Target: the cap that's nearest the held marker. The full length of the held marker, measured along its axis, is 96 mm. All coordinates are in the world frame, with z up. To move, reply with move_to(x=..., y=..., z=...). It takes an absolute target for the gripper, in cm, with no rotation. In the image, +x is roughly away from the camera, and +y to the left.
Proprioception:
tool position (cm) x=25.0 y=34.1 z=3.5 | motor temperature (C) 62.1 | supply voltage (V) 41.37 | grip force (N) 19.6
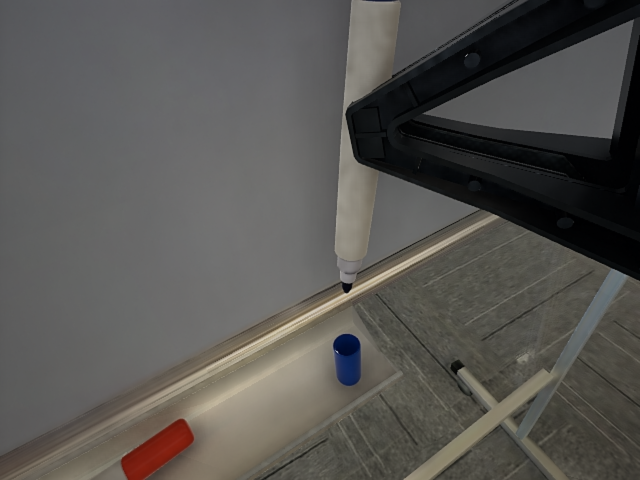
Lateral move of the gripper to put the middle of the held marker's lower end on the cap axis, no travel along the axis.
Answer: move_to(x=24.0, y=34.3, z=3.5)

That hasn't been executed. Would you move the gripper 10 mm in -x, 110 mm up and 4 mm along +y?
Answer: move_to(x=24.0, y=34.5, z=14.5)

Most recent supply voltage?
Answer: 41.37 V
